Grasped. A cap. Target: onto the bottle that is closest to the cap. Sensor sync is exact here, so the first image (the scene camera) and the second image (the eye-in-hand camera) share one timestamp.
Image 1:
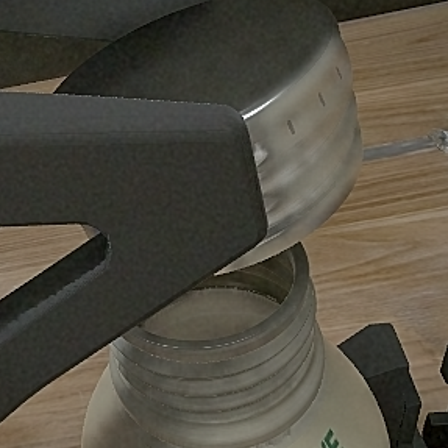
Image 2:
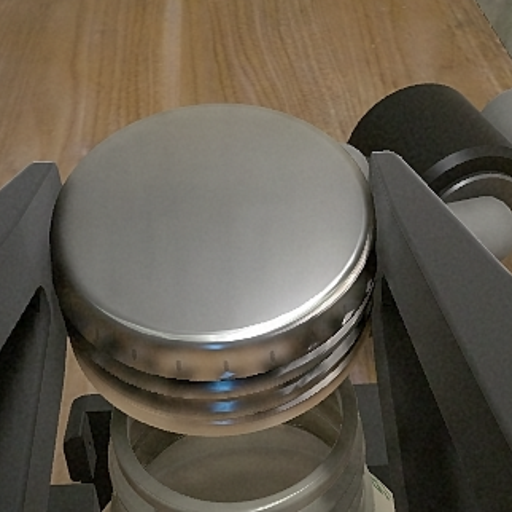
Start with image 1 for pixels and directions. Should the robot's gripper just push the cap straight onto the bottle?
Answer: No. Tilt the cap's top 11° to the right, pivoting on its bottom. Shift the cap 4 mm to the left. Then guide it straight on.
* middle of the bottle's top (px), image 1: (199, 265)
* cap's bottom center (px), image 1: (212, 174)
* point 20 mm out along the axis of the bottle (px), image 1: (182, 158)
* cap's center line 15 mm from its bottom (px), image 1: (177, 78)
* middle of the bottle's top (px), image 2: (234, 405)
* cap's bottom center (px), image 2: (221, 296)
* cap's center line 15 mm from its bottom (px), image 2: (214, 218)
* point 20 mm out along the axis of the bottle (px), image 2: (225, 294)
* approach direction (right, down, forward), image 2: [0.03, 0.82, 0.57]
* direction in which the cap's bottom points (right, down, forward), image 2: [0.00, 0.70, 0.71]
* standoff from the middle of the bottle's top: 16 mm
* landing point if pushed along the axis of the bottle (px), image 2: (229, 384)
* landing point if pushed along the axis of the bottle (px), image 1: (223, 259)
